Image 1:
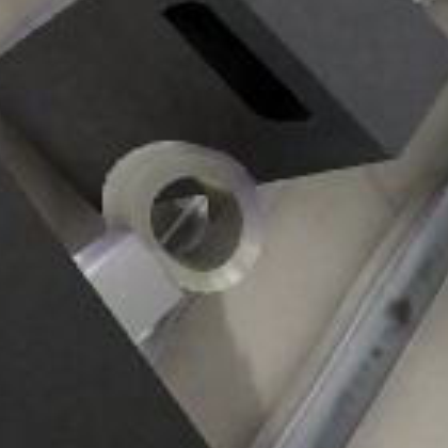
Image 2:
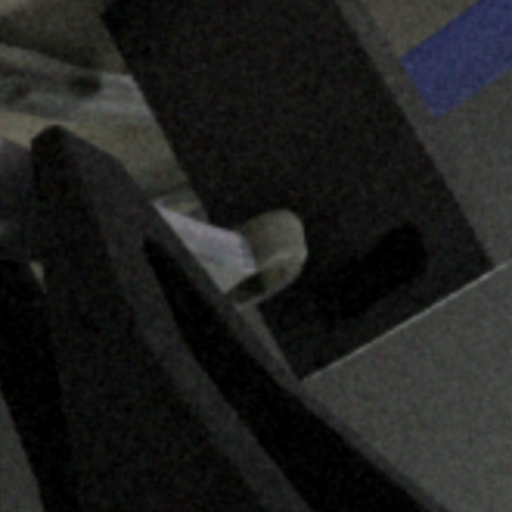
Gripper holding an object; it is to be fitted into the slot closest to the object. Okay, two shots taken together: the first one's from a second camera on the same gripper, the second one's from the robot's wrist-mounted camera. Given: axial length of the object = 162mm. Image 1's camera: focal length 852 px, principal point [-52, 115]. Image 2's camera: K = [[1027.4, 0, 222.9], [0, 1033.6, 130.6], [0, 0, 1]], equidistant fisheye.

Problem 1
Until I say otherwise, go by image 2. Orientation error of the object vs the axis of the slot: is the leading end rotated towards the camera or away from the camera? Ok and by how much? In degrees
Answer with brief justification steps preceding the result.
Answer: Leading end at [268, 276]
50 mm back along its center line: [138, 225]
If it were straight, that would be at [120, 310]
The difference has a component of 32.6 px towards the camera
At about 6.06 px/mm, that's 32.6 / 6.06 = 5.4 mm
Its back end leans asin(5.4 / 50) = 6° that way, so its leading end points away from the camera
=> 6 degrees away
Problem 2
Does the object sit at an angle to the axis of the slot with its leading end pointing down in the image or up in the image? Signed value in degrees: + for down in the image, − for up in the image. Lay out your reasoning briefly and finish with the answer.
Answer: Leading end at [268, 276]
50 mm back along its center line: [138, 225]
If it were straight, that would be at [120, 310]
The difference has a component of 78.0 px up in the image
At about 7.2 px/mm, that's 78.0 / 7.2 = 10.8 mm
Its back end leans asin(10.8 / 50) = 12° that way, so its leading end points down in the image
=> +12
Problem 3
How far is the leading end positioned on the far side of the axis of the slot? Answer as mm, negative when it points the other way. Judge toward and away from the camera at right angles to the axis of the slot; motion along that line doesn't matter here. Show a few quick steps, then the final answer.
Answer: Image 2: leading end at [268, 276], slot at [366, 275]
Image 1: leading end at [239, 171], slot at [233, 63]
Let g be the gap along the axis, d the offset away from image 2's camera, and s the offset downward in image 2
s ≈ -4.6 mm
In image 2 it looks 17.2 mm out along the axis: 0.34 g + 0.94 d + 0.03 s = 17.2
In image 1 it looks 12.8 mm out along the axis: 0.82 g + 0.32 d - 0.48 s = 12.8
Solving: g = 6.7 mm, d = 16.0 mm
=> +16.0
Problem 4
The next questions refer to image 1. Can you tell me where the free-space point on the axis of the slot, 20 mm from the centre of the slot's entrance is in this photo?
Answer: [158, 159]
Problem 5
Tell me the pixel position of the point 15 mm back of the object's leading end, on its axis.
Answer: [167, 231]
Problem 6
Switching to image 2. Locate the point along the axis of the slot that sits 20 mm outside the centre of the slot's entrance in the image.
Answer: [327, 287]
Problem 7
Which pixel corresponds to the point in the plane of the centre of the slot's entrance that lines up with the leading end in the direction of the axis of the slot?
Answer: [282, 272]
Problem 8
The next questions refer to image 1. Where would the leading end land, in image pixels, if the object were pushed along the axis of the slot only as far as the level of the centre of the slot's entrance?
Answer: [261, 142]
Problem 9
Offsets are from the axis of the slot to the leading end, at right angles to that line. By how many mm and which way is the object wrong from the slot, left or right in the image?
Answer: 10.1 mm right
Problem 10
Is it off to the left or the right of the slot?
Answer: right
